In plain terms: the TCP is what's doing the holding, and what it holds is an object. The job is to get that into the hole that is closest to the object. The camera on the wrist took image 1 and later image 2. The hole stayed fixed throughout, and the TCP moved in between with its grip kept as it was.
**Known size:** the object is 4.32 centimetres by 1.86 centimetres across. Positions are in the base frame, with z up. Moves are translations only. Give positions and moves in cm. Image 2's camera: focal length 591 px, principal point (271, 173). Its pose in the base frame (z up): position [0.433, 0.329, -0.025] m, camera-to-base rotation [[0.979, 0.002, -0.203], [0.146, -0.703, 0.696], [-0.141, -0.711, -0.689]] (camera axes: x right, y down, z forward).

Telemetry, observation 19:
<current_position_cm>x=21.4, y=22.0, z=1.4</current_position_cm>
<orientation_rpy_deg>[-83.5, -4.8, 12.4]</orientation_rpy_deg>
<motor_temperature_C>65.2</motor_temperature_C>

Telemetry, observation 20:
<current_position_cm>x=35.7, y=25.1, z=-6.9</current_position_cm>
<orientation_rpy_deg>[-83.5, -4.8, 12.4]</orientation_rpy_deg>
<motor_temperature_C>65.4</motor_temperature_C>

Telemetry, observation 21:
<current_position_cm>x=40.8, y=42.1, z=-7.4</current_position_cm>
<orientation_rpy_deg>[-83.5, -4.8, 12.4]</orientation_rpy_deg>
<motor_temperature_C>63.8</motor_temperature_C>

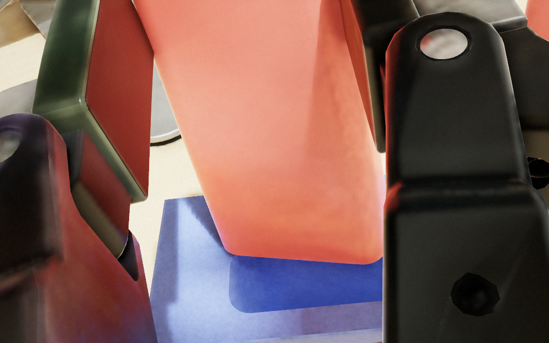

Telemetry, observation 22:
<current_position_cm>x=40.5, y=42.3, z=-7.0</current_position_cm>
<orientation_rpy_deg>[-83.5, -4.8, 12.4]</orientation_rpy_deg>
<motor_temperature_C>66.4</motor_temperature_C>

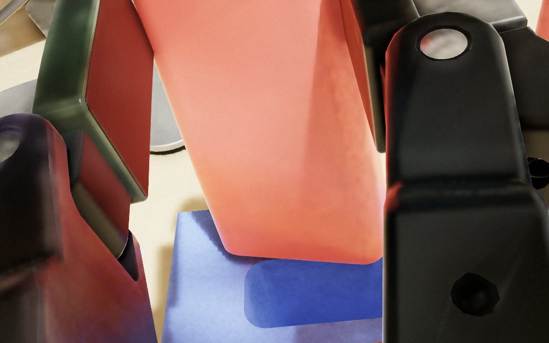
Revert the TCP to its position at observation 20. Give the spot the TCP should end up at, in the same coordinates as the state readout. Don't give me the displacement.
x=35.7, y=25.1, z=-6.9
